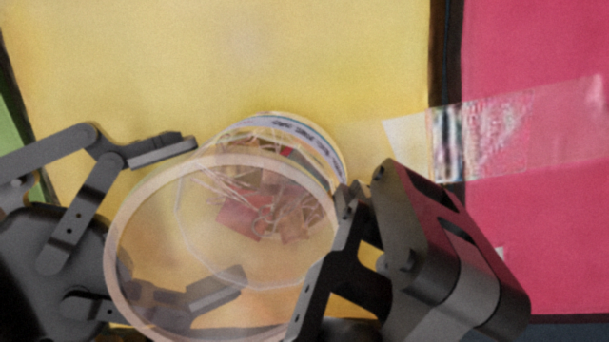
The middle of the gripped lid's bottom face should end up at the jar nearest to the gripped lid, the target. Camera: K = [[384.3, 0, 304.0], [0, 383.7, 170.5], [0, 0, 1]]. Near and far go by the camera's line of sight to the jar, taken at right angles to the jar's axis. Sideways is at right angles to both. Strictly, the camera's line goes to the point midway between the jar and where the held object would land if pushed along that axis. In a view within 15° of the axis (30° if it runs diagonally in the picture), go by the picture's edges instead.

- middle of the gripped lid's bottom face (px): x=231, y=252
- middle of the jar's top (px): x=255, y=217
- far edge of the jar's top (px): x=219, y=277
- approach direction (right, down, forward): [0.13, -0.31, 0.94]
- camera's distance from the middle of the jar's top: 20.8 cm
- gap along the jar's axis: 37.2 mm
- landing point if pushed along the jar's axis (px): x=253, y=217
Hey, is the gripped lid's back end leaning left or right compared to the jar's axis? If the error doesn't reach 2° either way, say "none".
right
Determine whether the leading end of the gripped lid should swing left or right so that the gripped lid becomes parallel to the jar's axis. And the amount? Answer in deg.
19° right
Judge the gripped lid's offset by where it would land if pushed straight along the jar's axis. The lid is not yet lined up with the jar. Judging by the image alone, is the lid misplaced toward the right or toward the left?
Toward the left
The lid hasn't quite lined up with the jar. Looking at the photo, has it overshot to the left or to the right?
It has overshot to the left.
